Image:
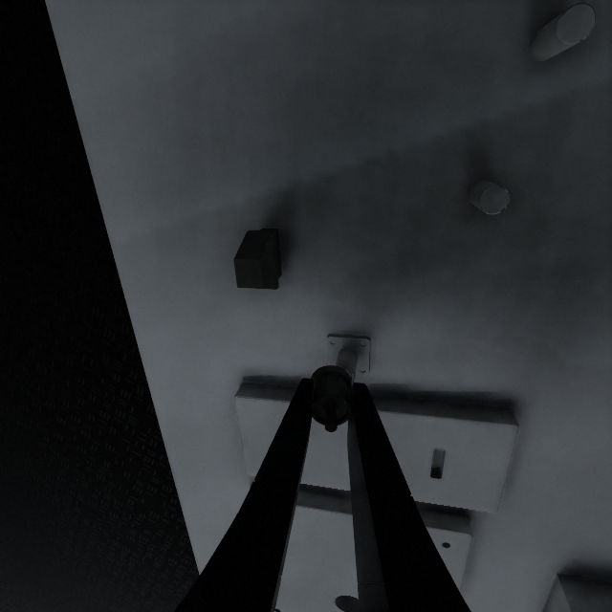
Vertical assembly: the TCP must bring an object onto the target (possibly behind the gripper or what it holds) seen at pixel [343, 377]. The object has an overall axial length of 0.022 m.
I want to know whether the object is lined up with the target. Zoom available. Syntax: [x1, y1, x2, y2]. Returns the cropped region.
[240, 300, 370, 430]
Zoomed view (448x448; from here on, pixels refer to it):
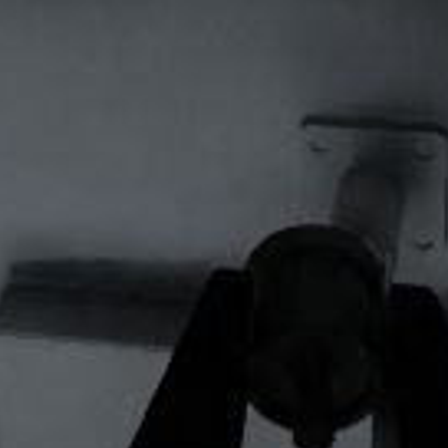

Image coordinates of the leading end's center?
(312, 279)

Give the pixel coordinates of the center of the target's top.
(357, 265)

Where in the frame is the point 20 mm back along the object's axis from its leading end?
(313, 422)

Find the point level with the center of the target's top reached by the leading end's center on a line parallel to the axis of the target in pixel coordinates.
(322, 239)

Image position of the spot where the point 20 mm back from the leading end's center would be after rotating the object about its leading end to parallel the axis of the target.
(278, 412)

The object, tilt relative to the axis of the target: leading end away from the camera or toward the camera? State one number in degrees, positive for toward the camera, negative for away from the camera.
1

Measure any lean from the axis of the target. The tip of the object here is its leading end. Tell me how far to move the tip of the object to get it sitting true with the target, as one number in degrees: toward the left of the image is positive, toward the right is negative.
-9°

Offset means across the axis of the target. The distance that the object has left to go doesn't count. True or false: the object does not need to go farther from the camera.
False

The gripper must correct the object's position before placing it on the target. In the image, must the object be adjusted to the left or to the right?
To the right

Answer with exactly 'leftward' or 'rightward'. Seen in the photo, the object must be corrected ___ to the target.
rightward

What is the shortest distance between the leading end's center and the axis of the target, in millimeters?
4.8 mm
